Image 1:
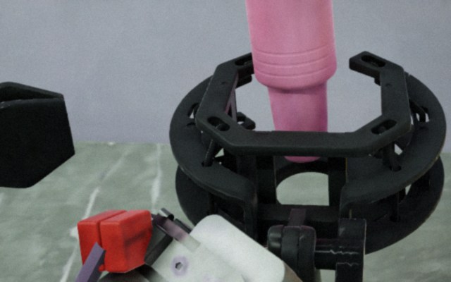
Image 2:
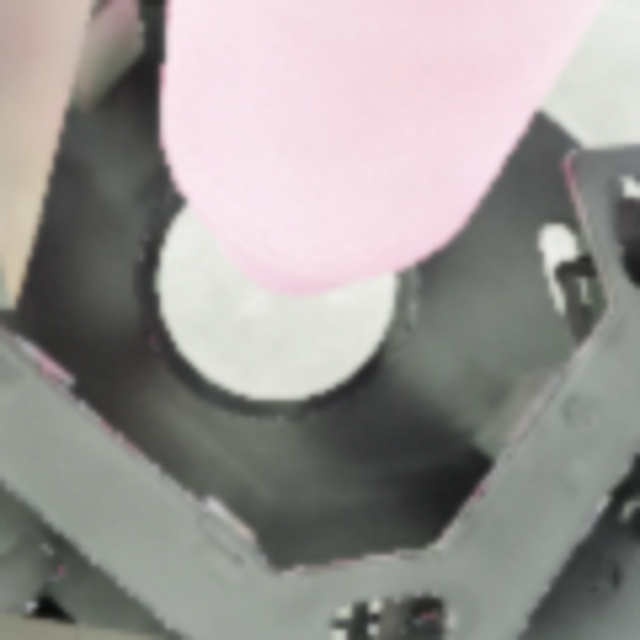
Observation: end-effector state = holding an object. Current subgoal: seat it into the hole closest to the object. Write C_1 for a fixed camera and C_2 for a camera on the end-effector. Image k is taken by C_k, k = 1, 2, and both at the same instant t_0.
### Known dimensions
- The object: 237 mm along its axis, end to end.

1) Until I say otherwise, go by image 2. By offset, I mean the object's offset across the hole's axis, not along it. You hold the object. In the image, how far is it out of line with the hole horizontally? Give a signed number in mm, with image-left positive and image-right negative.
-2 mm
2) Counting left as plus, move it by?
2 mm
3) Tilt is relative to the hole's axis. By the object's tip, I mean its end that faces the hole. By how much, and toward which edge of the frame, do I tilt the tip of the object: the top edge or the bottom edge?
10° toward the top edge
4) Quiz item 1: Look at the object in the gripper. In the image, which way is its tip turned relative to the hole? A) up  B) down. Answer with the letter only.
B
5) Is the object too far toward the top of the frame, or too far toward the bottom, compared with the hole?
Too far toward the top
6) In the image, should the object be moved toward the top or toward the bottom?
Bottom
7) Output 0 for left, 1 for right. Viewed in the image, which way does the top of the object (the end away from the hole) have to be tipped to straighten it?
0
